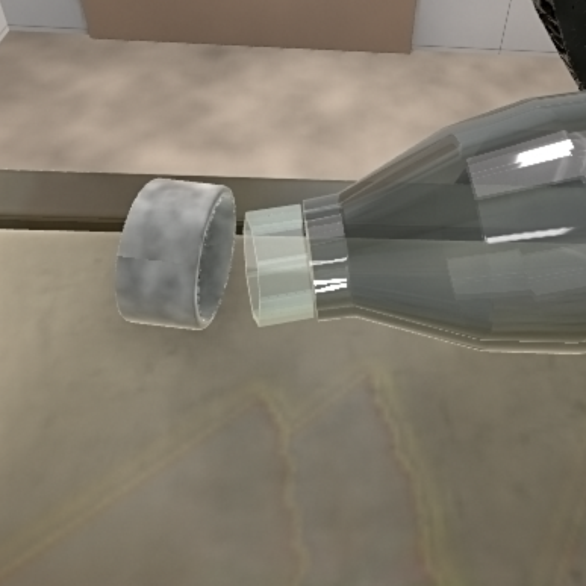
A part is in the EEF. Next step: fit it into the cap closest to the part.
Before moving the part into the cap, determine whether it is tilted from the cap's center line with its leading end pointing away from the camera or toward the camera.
Toward
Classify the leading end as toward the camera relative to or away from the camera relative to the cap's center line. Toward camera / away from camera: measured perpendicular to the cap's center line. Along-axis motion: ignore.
Away
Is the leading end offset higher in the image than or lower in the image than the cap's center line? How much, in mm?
Lower, 1.7 mm
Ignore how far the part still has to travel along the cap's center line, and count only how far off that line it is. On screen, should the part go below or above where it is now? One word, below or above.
above
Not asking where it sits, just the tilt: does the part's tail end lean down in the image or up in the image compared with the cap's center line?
Up
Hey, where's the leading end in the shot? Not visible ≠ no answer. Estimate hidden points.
x=252, y=268
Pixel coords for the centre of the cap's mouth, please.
x=217, y=256
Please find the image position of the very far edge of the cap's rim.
x=230, y=258
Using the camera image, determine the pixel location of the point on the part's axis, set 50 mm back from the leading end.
x=482, y=232
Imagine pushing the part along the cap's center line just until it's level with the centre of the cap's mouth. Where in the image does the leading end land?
x=219, y=265
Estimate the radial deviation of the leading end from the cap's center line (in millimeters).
3.7 mm
